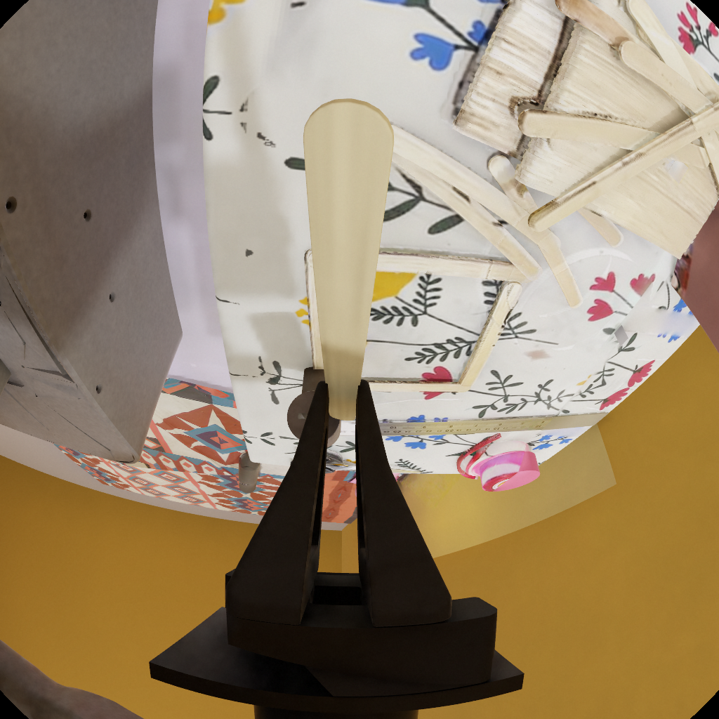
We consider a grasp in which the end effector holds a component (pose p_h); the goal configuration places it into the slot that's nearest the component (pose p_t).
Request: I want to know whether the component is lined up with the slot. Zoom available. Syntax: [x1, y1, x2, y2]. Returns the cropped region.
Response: [280, 340, 430, 490]
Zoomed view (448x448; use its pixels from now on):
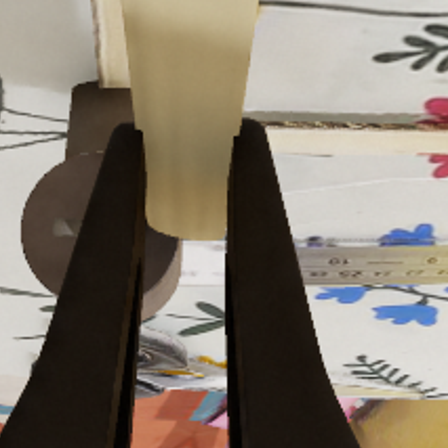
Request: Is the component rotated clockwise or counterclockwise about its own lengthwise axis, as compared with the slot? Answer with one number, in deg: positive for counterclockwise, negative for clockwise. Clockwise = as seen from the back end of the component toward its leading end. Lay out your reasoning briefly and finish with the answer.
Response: Across its leading end, its midline runs from (161, 229) to (211, 238)
Matched to the slot, that would run from (160, 233) to (212, 235)
So it's rolled about 8° clockwise
Answer: -8
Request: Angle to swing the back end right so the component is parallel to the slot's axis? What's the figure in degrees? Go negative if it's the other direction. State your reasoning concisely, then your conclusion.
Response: Leading end at (186, 234)
50 mm back along its center line: (186, 115)
If it were straight, that would be at (185, 165)
The difference has a component of 0.7 px right
At about 9.08 px/mm, that's 0.7 / 9.08 = 0.1 mm
Its back end leans asin(0.1 / 50) = 0° that way
Answer: 0
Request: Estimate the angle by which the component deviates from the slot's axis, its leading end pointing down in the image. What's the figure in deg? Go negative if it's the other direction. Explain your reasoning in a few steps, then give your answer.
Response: Leading end at (186, 234)
50 mm back along its center line: (186, 115)
If it were straight, that would be at (185, 165)
The difference has a component of 50.8 px up in the image
At about 8.76 px/mm, that's 50.8 / 8.76 = 5.8 mm
Its back end leans asin(5.8 / 50) = 7° that way, so its leading end points down in the image
Answer: 7
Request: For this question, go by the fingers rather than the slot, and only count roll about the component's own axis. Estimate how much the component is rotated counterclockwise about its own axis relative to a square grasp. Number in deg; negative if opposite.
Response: -8
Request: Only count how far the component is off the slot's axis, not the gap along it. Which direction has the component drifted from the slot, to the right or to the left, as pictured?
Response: It has drifted to the right.
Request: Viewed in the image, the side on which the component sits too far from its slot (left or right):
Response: Right
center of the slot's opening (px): (99, 229)
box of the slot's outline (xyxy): [61, 219, 137, 238]
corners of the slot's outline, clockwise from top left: (62, 219), (137, 223), (136, 238), (61, 234)
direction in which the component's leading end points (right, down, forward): [-0.05, 0.43, 0.90]
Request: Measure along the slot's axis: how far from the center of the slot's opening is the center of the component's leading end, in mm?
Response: Can't tell exactly when looking along the axis: roughly 8 to 26 mm. A look from the side would help.
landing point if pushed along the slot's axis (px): (186, 244)
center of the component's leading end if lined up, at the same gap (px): (93, 217)
